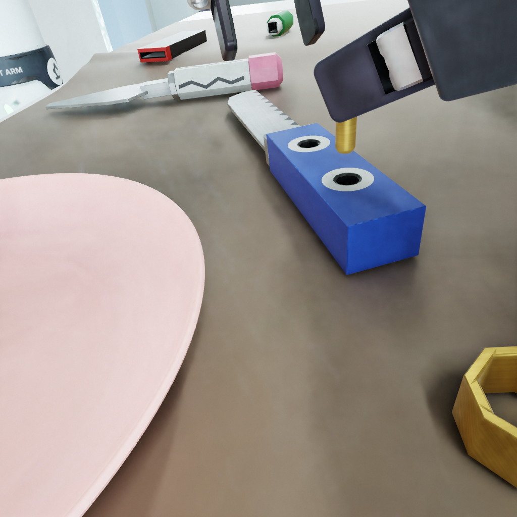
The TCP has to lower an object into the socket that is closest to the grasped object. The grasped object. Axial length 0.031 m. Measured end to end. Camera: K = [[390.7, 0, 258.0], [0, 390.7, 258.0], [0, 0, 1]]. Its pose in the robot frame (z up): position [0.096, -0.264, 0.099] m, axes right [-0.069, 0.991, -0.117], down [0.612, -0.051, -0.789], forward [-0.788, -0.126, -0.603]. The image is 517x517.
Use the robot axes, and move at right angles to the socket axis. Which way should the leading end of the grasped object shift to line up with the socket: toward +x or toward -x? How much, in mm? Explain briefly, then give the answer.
Move to the right ≈ 1.1 mm, along [0.11, 0.99, 0.00]
Move further from the camera ≈ -6.2 mm, along [-0.99, 0.11, 0.00]
x: 1.1 × 0.11 + -6.2 × -0.99 = 6.3 mm
=> +x, 6.3 mm

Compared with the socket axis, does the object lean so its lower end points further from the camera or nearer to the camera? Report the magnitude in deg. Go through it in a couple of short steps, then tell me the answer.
If it were straight, the object would be seen about 67° from end-on
It's seen about 67° from end-on
Its tail end leans 67 - 67 = 0°
=> 0 degrees

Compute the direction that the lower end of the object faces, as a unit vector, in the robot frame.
[0.00, -0.02, -1.00]

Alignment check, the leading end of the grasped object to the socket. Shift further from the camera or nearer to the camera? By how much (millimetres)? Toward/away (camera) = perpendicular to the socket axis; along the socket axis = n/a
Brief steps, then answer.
Lower end at (345, 151), socket at (347, 178)
Gap along the axis ≈ 9.4 mm
Pushed straight in, it lands at (344, 172)
Its miss has a component of 6.7 px further from the camera
Scale that way ≈ 1.08 px/mm
Offset = 6.7 / 1.08 = 6.2 mm
=> Nearer, 6.2 mm

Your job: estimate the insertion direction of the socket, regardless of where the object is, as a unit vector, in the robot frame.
[0.00, 0.00, -1.00]

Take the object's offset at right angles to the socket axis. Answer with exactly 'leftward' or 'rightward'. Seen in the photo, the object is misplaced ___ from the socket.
leftward

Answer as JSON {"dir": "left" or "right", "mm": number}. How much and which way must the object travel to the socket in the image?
{"dir": "right", "mm": 1.1}

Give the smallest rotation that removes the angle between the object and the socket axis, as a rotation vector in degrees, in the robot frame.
[1, 0, 0]

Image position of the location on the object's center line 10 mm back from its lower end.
(345, 126)

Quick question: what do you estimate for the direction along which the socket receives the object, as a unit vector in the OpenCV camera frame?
[0.12, 0.79, 0.60]

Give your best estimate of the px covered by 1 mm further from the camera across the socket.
1.1

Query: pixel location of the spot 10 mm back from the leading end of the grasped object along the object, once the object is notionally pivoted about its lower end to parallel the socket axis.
(345, 126)
